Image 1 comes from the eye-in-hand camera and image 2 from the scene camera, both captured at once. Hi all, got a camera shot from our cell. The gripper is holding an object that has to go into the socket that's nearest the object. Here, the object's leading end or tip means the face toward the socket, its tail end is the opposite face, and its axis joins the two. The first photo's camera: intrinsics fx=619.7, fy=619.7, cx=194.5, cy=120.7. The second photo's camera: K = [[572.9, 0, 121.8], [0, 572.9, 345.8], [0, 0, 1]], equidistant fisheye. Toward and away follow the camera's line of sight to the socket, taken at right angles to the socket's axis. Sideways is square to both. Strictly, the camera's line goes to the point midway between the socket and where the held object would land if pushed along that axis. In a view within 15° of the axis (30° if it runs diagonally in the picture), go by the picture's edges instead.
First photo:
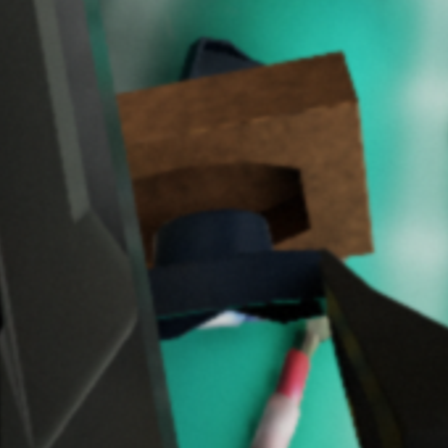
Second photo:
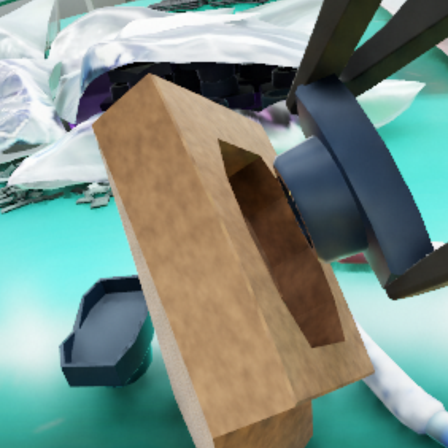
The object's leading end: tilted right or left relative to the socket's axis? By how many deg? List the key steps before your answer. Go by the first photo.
Leading end at [210, 225]
20 mm back along its center line: [218, 306]
If it were straight, that would be at [210, 292]
The difference has a component of 8.9 px right
At about 4.38 px/mm, that's 8.9 / 4.38 = 2.0 mm
Its tail end leans asin(2.0 / 20) = 6° that way, so its leading end points left
So: 6 deg left

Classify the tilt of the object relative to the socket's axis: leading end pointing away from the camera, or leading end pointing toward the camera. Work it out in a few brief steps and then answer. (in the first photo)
If it were straight, the object would be seen about 48° from end-on
It's seen about 71° from end-on
Its tail end leans 71 - 48 = 23° away from the camera, so its leading end points toward the camera
So: Toward

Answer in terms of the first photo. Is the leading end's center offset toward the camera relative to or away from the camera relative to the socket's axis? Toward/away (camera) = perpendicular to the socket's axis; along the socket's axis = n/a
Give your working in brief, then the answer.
The first photo: leading end at [210, 225], socket at [199, 216]
The second photo: leading end at [295, 211], socket at [284, 240]
Let g be the gap along the axis, d the offset away from the first photo's camera, and s the offset to the right in the first photo
s ≈ 2.7 mm
In the first photo it looks 2.1 mm out along the axis: 0.73 g + 0.68 d - 0.01 s = 2.1
In the second photo it looks 5.7 mm out along the axis: 0.94 g + 0.3 d + 0.17 s = 5.7
Solving: g = 7.0 mm, d = -4.3 mm
So: Toward

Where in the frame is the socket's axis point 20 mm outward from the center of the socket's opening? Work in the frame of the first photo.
[198, 279]

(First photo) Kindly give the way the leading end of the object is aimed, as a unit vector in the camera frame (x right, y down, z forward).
[-0.09, -0.87, 0.48]

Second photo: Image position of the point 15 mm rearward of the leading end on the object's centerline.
[351, 187]

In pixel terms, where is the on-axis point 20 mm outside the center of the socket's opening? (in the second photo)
[352, 201]

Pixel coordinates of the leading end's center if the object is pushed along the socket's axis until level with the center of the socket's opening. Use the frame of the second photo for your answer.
[272, 225]

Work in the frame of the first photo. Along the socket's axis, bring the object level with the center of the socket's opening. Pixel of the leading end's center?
[209, 205]

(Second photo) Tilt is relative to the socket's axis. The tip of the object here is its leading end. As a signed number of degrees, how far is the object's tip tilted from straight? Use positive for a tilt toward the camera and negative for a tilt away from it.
+23°

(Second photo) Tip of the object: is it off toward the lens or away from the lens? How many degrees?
Toward the lens, 23°
